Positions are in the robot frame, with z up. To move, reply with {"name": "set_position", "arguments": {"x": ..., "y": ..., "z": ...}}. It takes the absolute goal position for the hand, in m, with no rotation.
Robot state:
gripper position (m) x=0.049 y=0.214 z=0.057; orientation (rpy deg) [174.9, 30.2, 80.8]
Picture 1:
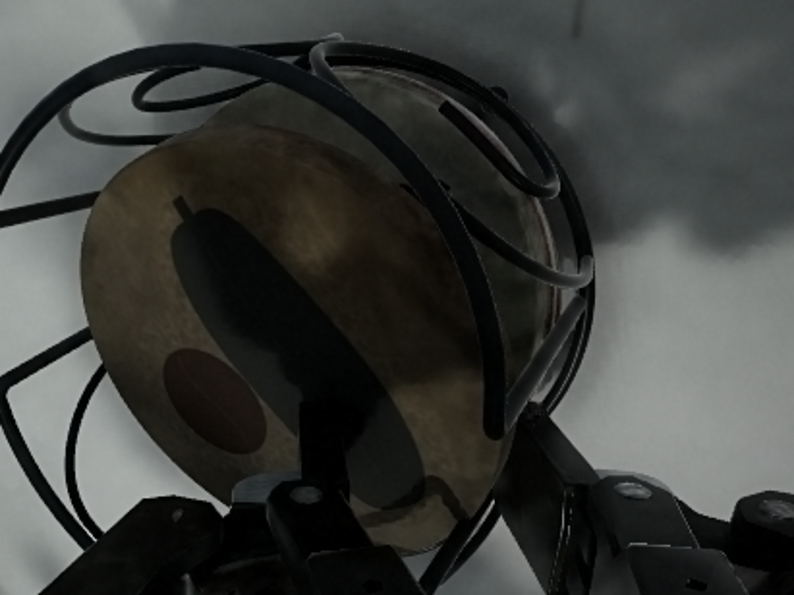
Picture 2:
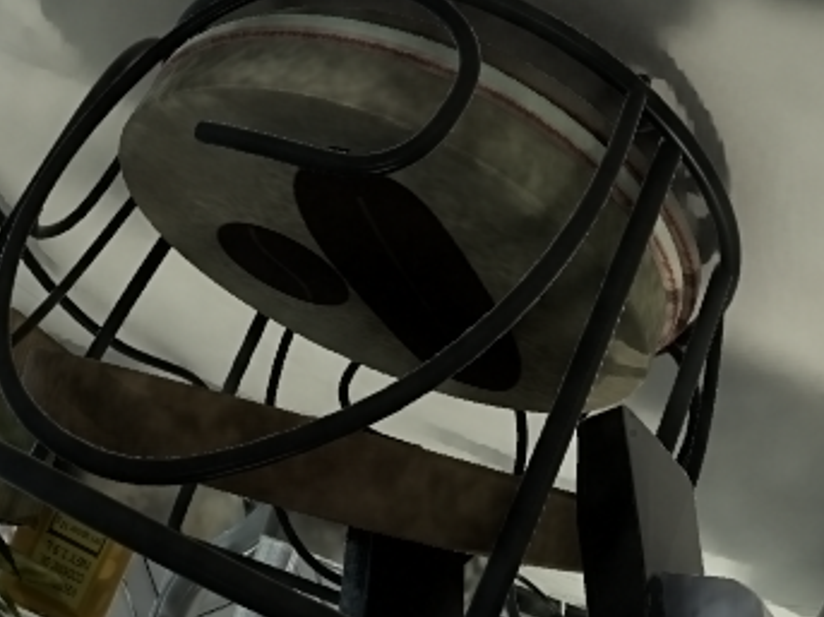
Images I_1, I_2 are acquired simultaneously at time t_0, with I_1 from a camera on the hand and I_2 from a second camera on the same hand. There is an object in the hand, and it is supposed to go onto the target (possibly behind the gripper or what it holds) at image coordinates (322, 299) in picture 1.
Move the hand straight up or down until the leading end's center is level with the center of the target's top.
{"name": "set_position", "arguments": {"x": 0.049, "y": 0.214, "z": 0.031}}

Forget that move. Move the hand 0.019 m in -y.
{"name": "set_position", "arguments": {"x": 0.049, "y": 0.195, "z": 0.057}}
